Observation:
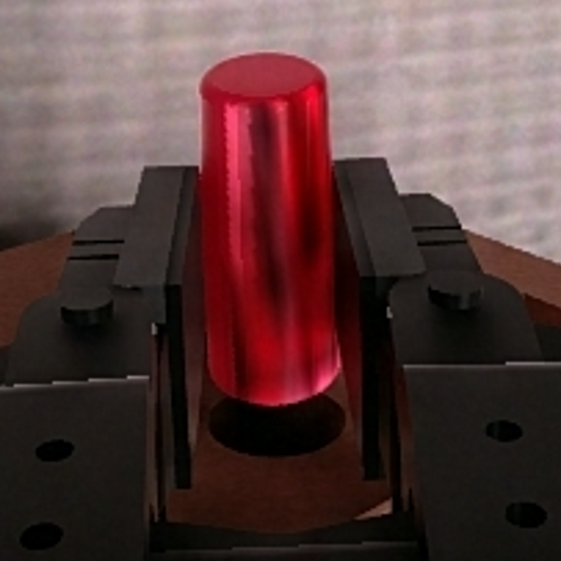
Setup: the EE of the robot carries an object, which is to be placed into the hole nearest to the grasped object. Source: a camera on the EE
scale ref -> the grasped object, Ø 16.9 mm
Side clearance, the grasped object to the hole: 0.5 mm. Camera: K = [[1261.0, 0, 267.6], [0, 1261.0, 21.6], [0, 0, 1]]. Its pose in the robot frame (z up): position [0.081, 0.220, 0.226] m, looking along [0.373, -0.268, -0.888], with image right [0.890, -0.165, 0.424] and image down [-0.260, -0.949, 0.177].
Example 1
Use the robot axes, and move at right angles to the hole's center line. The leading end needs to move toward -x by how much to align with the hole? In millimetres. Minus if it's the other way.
0.8

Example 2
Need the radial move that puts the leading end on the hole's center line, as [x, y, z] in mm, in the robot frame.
[-0.8, 0.1, 2.0]

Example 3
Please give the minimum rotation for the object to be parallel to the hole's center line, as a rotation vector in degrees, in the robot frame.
[-9, 1, -5]

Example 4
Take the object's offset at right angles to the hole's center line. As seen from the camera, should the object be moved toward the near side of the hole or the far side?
near

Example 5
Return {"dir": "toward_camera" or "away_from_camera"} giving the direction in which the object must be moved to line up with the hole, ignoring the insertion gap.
{"dir": "toward_camera"}

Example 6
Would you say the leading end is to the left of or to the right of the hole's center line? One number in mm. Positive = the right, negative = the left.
-0.2

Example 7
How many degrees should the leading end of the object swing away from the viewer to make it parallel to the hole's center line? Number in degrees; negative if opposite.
-10

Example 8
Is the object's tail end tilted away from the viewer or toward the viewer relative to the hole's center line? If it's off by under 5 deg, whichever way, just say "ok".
Toward

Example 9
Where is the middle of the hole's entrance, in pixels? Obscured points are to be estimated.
[276, 419]

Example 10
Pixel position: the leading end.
[274, 363]

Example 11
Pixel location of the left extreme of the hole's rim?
[206, 421]

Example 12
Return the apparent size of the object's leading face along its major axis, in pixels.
130 px

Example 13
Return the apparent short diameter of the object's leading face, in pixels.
81 px

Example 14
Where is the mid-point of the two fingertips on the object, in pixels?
[268, 258]

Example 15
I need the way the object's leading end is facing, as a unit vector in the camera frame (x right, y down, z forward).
[0.03, 0.93, 0.37]

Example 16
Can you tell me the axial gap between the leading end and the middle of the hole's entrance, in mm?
6.8 mm

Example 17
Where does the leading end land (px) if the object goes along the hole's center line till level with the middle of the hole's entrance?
[275, 411]

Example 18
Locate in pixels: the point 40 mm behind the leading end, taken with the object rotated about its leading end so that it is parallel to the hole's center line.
[267, 64]
